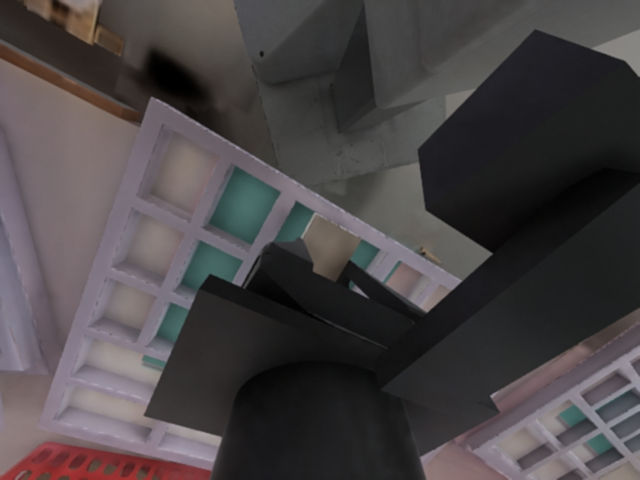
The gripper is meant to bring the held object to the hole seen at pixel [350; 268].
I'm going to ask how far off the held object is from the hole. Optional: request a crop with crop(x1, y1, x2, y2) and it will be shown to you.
crop(180, 100, 400, 320)
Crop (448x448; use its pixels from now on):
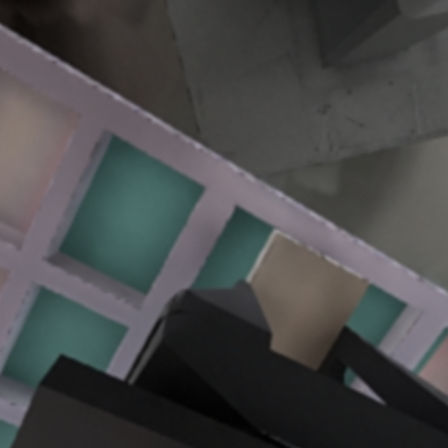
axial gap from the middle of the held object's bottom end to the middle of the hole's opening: 22 mm
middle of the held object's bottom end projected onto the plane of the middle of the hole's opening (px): (280, 294)
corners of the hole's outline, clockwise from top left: (343, 266), (422, 311), (350, 412), (273, 374)
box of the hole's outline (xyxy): [273, 266, 422, 412]
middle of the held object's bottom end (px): (283, 315)
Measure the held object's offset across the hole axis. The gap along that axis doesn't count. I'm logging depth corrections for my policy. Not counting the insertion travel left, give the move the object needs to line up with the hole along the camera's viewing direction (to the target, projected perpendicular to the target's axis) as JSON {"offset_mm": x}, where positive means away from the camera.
{"offset_mm": 31}
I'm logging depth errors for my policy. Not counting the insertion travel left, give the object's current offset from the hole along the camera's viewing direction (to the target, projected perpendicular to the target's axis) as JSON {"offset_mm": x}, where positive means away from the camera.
{"offset_mm": -31}
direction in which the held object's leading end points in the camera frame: [-0.14, -0.24, 0.96]
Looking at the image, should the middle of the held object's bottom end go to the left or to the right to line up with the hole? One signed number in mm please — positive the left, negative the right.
-20
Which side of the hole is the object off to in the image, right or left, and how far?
Left, 20 mm
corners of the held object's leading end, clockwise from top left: (274, 228), (362, 276), (292, 394), (204, 353)
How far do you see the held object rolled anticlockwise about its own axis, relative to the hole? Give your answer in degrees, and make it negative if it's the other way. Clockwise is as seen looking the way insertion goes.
+1
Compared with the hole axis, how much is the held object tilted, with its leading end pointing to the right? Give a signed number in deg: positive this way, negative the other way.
-5
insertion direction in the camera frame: [-0.07, -0.32, 0.94]
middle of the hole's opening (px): (347, 343)
